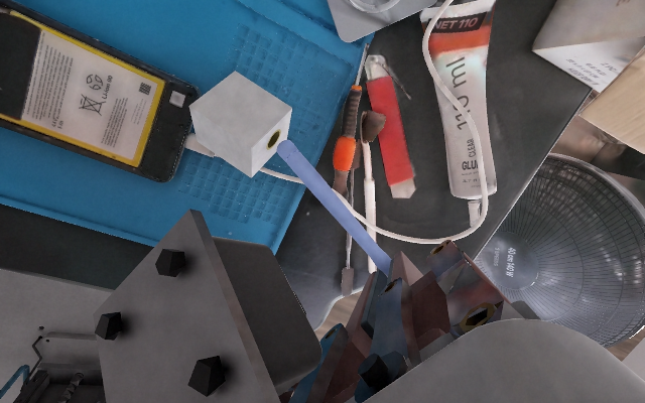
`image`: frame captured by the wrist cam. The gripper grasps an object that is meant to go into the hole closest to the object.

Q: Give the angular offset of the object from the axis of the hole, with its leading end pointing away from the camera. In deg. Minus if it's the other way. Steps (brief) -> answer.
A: If it were straight, the object would be seen about 74° from end-on
It's seen about 60° from end-on
Its rear end leans 74 - 60 = 14° nearer to the camera, so its leading end points further from the camera
Final answer: 14

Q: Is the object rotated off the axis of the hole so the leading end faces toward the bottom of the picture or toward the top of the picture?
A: Up

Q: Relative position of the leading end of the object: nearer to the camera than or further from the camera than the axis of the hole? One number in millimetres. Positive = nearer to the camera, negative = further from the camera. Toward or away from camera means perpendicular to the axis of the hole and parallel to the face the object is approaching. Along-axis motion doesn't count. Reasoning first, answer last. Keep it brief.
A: Leading end at [282, 145], hole at [273, 139]
Gap along the axis ≈ 6.5 mm
Pushed straight in, it lands at [274, 139]
Its miss has a component of 0.1 px further from the camera
Scale that way ≈ 0.53 px/mm
Offset = 0.1 / 0.53 = 0.2 mm
Final answer: -0.2

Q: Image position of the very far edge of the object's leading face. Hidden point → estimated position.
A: [286, 148]

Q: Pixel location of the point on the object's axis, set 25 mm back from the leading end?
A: [307, 174]

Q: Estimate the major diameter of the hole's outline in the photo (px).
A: 19

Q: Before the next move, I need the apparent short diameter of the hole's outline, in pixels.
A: 6

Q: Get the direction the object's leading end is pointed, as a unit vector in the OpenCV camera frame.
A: [-0.62, -0.73, 0.30]
